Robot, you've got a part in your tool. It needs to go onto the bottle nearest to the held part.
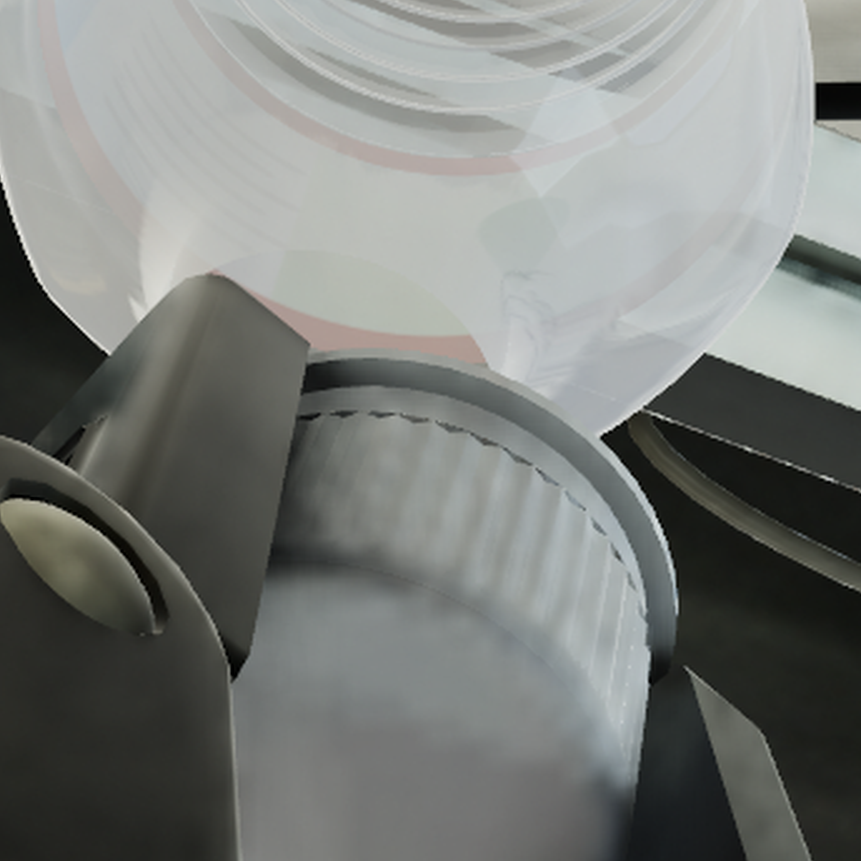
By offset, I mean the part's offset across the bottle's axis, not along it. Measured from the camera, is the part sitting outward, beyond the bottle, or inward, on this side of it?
Inward
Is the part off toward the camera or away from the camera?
toward the camera
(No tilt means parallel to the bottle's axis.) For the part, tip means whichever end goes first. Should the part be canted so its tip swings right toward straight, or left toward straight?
Left
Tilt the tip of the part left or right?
Left
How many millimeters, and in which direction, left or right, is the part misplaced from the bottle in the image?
6.6 mm, right
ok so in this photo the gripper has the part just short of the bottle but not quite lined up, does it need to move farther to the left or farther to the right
farther to the left
